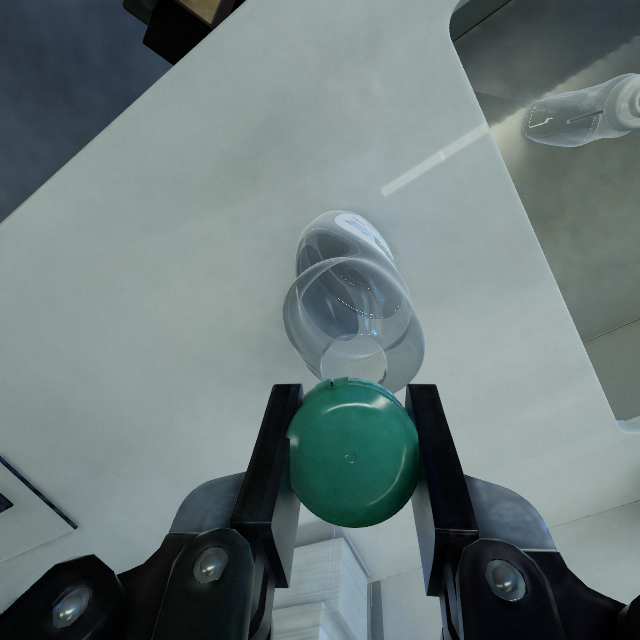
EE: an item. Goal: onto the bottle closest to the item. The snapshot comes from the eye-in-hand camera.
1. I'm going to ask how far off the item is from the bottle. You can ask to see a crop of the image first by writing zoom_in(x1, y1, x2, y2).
zoom_in(190, 290, 510, 610)
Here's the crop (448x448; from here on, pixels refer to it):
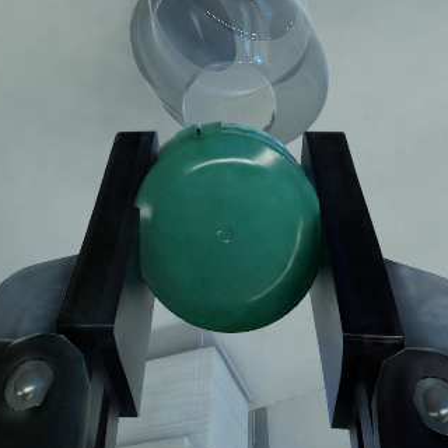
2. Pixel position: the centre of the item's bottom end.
(228, 203)
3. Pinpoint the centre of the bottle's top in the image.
(228, 102)
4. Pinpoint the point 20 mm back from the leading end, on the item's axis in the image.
(226, 230)
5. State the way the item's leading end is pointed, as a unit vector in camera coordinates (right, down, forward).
[0.11, 0.11, 0.99]
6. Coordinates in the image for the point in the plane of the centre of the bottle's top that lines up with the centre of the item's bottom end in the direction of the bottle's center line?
(229, 102)
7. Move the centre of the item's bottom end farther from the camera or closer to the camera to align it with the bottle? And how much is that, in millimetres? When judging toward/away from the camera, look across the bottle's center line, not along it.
Closer, 0.1 mm
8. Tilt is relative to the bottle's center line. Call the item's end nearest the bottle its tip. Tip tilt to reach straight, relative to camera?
28° toward the camera.
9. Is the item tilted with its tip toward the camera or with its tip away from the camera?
It's tilted 28° with its tip away from the camera.
